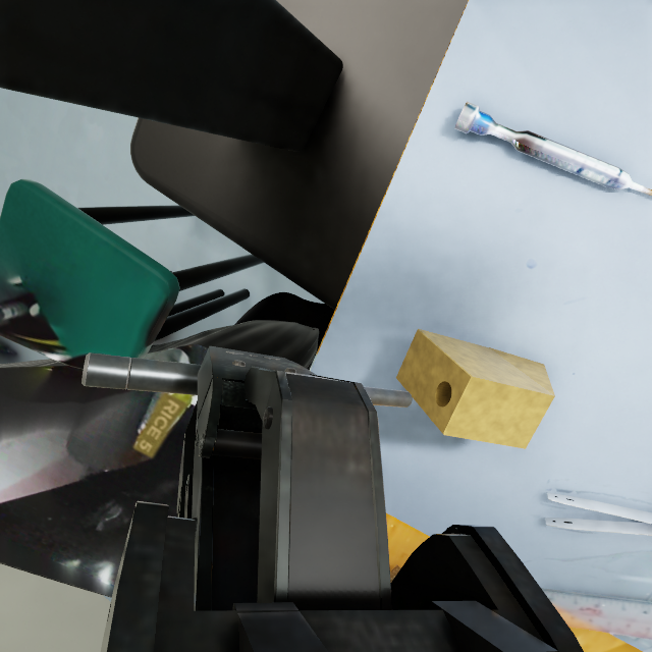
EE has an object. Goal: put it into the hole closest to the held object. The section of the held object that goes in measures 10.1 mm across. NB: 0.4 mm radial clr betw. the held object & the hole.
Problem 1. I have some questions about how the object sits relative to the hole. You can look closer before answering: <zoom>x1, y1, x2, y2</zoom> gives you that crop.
<zoom>380, 350, 490, 460</zoom>
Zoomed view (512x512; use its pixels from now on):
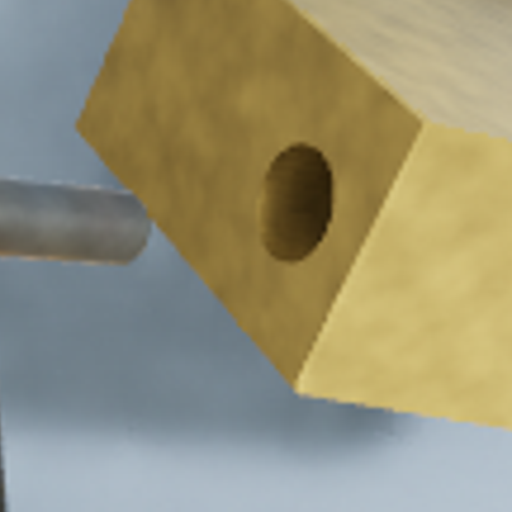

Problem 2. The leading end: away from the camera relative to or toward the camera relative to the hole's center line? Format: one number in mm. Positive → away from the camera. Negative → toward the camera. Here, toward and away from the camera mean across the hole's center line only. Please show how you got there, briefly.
Leading end at (132, 228), hole at (294, 203)
Gap along the axis ≈ 17.2 mm
Pushed straight in, it lands at (291, 260)
Its miss has a component of 6.5 px toward the camera
Scale that way ≈ 6.9 px/mm
Offset = 6.5 / 6.9 = 0.9 mm
Final answer: -0.9

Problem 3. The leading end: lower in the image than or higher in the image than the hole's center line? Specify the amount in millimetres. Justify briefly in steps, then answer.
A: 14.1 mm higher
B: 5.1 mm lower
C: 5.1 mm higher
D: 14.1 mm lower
Leading end at (132, 228), hole at (294, 203)
Gap along the axis ≈ 17.2 mm
Pushed straight in, it lands at (291, 260)
Its miss has a component of 56.8 px down in the image
Scale that way ≈ 11.07 px/mm
Offset = 56.8 / 11.07 = 5.1 mm
Final answer: B

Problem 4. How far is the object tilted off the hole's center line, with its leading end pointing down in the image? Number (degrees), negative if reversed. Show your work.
Leading end at (132, 228)
10 mm back along its center line: (35, 219)
If it were straight, that would be at (35, 209)
The difference has a component of 10.0 px down in the image
At about 11.73 px/mm, that's 10.0 / 11.73 = 0.9 mm
Its tail end leans asin(0.9 / 10) = 5° that way, so its leading end points up in the image
Final answer: -5
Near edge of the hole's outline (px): (332, 210)
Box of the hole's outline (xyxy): [257, 143, 334, 262]
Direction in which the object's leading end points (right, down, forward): [0.90, 0.14, 0.41]
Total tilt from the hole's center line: 5°
